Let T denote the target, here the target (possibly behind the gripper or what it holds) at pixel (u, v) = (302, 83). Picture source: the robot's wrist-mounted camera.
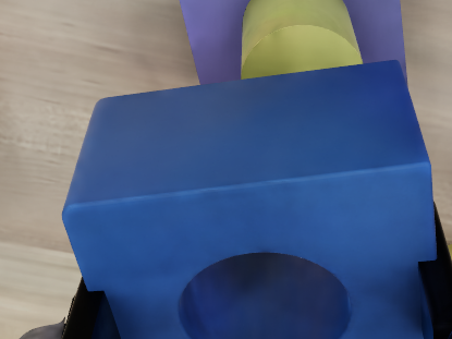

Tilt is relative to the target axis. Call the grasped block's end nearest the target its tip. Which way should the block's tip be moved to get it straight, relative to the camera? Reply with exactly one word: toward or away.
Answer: away

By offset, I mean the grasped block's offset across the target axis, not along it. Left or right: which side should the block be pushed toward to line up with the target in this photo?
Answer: right

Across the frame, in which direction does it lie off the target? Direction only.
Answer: left

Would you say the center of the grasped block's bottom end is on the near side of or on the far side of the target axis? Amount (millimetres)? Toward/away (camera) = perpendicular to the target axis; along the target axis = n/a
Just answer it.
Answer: far side, 13.2 mm

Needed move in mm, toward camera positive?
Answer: 13.2 mm

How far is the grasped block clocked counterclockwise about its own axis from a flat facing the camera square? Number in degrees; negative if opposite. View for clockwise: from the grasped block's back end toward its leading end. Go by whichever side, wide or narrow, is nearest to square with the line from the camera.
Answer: 9

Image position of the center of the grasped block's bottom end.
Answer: x=264, y=195

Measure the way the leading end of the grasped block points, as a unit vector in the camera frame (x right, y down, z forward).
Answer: [0.02, -0.52, 0.86]

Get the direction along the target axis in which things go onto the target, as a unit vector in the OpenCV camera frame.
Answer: [0.01, -0.43, 0.90]

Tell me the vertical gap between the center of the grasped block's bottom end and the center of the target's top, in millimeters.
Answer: 37.4 mm

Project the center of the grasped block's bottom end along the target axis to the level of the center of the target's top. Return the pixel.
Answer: x=264, y=122

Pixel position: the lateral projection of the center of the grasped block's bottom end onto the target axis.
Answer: x=310, y=151

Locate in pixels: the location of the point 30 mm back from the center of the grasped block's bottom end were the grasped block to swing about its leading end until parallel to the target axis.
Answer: x=265, y=275
